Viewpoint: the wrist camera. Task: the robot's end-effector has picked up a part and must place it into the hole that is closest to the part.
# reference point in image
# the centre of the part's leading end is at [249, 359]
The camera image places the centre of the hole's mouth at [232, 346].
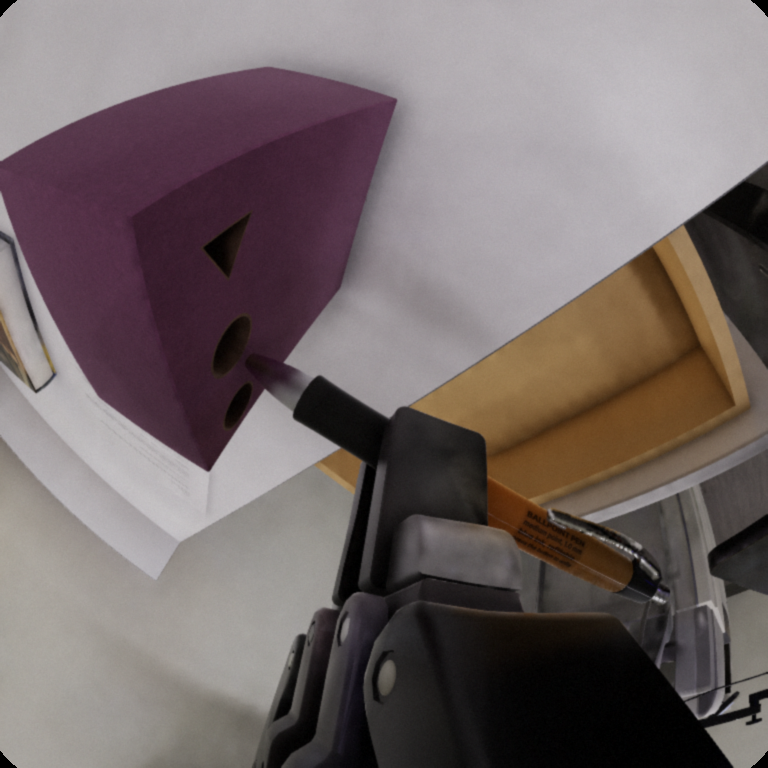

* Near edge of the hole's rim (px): [220, 339]
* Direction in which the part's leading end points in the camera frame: [-0.86, -0.52, 0.05]
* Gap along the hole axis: 1.7 mm
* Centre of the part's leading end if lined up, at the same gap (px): [238, 349]
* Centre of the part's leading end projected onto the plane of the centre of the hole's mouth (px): [243, 356]

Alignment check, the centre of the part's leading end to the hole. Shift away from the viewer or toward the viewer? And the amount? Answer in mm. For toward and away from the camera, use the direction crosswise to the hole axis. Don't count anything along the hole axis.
8.8 mm toward

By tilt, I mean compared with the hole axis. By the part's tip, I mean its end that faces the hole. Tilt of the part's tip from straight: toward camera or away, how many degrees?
Away, 3°

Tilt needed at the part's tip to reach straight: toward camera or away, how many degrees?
Toward, 3°
